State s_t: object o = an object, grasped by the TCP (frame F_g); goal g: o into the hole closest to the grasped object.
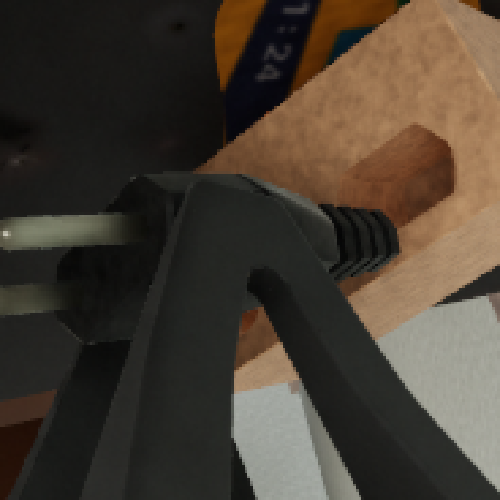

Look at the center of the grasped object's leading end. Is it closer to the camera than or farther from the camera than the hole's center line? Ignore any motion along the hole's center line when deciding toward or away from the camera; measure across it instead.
Farther
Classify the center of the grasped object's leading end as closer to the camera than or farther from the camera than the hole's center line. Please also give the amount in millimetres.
Farther, 2.1 mm
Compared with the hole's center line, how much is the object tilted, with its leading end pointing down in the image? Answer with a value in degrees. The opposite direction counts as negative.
-4
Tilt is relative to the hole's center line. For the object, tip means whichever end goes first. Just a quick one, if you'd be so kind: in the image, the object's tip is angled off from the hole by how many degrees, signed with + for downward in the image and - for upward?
-4°
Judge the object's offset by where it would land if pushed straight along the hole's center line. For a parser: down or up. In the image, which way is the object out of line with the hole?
down
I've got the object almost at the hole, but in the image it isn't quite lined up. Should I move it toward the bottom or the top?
top
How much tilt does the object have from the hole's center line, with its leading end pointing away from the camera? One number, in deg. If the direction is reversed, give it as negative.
-12
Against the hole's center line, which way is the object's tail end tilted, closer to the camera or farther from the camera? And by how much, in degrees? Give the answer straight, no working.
Farther, 12 degrees
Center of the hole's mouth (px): [394, 184]
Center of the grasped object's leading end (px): [377, 240]
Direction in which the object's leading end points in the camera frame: [0.72, 0.05, 0.69]
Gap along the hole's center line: 1.6 mm
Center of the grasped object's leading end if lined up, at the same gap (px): [390, 183]
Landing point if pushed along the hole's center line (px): [382, 240]
